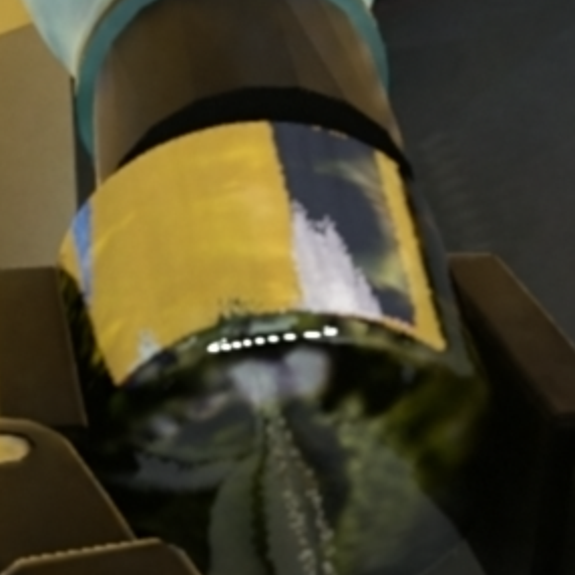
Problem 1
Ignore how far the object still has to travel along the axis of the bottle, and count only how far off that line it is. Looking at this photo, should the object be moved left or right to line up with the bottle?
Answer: It should be moved right.
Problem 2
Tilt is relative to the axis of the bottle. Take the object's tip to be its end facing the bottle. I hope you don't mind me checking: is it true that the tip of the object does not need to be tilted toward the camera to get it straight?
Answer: Yes
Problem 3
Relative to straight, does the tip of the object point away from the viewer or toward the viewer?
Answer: toward
